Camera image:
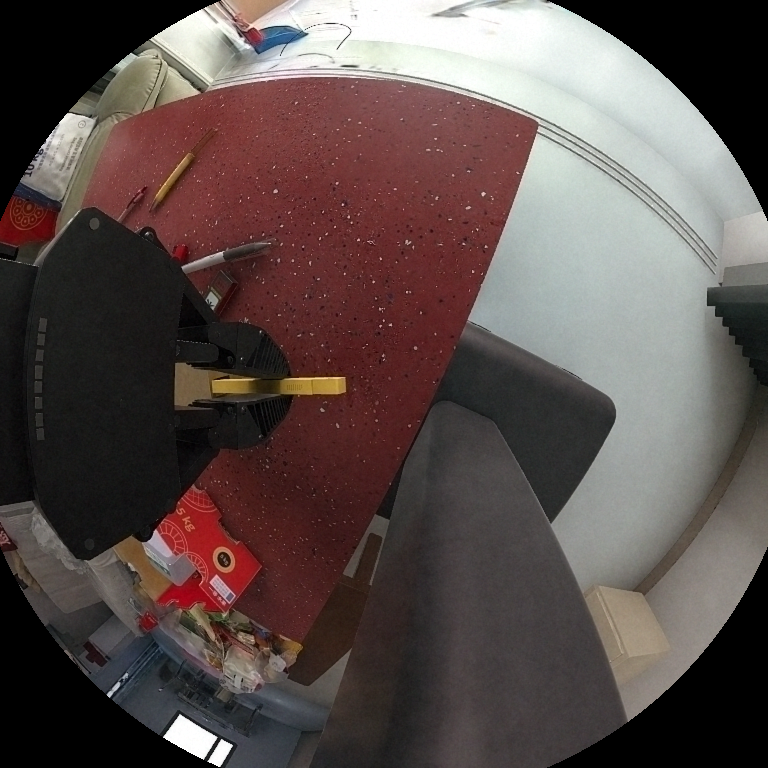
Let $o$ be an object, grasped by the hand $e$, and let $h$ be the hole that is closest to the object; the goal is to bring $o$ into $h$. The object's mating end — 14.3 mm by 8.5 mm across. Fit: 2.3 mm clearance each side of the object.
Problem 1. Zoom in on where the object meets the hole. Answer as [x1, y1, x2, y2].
[180, 320, 300, 440]
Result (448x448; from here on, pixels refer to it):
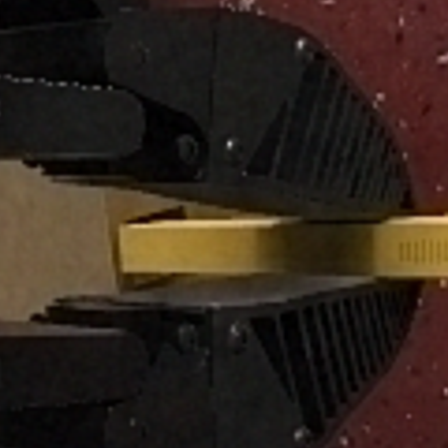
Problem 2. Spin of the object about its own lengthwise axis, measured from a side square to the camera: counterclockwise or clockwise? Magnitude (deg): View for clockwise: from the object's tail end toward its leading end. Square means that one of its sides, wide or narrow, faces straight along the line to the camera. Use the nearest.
counterclockwise, 6°
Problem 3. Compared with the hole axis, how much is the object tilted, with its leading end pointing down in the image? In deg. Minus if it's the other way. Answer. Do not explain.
-1
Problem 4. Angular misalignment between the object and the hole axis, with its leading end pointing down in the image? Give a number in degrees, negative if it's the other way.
-1
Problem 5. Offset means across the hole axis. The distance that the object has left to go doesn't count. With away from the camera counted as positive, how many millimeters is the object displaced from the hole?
-6.3 mm
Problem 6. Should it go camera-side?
No.
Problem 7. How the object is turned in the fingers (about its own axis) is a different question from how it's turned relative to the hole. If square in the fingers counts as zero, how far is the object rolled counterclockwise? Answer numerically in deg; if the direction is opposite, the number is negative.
7
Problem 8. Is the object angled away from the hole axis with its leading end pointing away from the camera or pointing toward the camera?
away
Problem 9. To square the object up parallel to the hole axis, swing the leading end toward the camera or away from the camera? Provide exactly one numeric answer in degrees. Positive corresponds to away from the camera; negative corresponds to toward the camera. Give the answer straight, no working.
-6
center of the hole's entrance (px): [159, 244]
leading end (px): [144, 245]
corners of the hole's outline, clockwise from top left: [125, 220], [184, 205], [192, 266], [134, 286]
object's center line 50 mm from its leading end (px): [330, 245]
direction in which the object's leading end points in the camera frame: [-0.96, 0.00, 0.28]
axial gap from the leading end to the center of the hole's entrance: 1.4 mm
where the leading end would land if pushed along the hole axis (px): [139, 245]
